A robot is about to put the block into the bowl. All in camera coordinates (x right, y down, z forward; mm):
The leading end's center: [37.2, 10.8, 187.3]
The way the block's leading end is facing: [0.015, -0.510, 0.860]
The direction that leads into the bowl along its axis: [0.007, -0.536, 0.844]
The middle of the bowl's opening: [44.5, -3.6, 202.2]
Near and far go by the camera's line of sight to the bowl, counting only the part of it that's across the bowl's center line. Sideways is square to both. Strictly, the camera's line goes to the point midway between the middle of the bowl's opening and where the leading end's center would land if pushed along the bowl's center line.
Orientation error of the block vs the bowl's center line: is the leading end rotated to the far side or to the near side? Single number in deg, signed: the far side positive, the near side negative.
2
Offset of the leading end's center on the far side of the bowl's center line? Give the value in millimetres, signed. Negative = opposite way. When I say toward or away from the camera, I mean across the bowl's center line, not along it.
1
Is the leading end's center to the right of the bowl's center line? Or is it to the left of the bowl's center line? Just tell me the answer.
left
